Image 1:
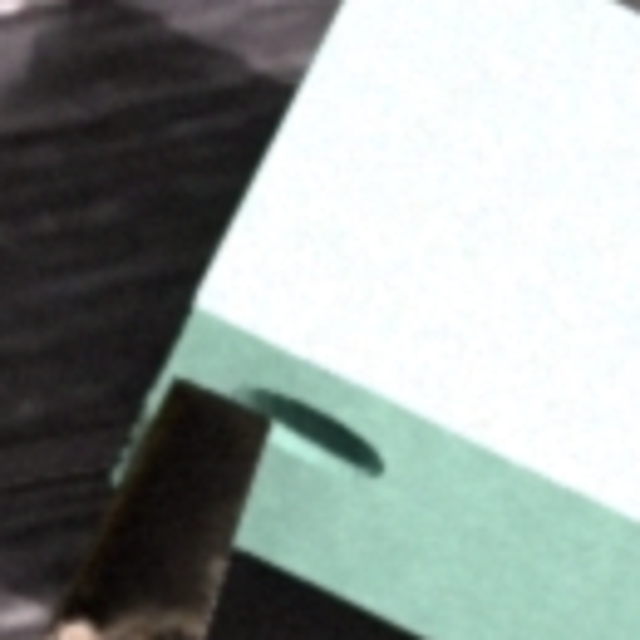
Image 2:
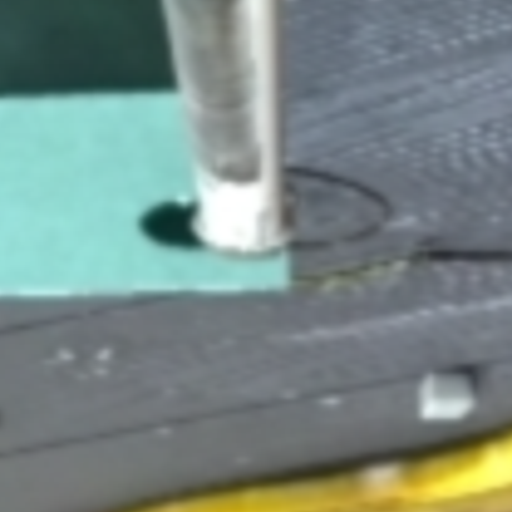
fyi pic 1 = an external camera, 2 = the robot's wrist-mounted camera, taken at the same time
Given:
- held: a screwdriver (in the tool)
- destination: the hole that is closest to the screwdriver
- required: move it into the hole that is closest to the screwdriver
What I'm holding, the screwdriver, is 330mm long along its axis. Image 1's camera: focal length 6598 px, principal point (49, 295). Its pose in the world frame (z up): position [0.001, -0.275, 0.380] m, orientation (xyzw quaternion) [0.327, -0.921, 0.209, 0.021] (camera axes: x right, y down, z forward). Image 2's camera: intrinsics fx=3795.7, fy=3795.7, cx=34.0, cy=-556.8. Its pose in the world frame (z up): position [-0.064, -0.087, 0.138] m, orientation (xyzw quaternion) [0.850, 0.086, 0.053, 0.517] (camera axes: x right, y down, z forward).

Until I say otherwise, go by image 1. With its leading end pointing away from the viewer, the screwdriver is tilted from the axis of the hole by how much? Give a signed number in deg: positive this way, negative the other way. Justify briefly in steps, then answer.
Leading end at (223, 399)
10 mm back along its center line: (165, 539)
If it were straight, that would be at (160, 525)
The difference has a component of 11.6 px away from the viewer
At about 11.11 px/mm, that's 11.6 / 11.11 = 1.0 mm
Its tail end leans asin(1.0 / 10) = 6° that way, so its leading end points toward the viewer
Answer: -6

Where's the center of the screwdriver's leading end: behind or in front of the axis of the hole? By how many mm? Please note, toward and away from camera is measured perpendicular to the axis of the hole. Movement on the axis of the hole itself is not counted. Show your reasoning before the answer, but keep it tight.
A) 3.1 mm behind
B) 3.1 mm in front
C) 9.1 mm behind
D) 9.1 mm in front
Leading end at (223, 399), hole at (306, 432)
Gap along the axis ≈ 3.0 mm
Pushed straight in, it lands at (241, 362)
Its miss has a component of 34.4 px toward the viewer
Scale that way ≈ 11.2 px/mm
Offset = 34.4 / 11.2 = 3.1 mm
Answer: B

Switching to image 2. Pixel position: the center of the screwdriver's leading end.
(248, 255)

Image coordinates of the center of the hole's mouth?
(191, 224)

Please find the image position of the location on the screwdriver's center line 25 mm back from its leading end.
(244, 223)

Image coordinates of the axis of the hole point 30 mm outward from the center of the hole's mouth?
(203, 219)

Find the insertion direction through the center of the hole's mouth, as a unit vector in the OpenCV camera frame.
[0.01, 0.21, 0.98]

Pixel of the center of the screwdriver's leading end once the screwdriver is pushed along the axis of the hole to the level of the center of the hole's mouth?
(246, 255)
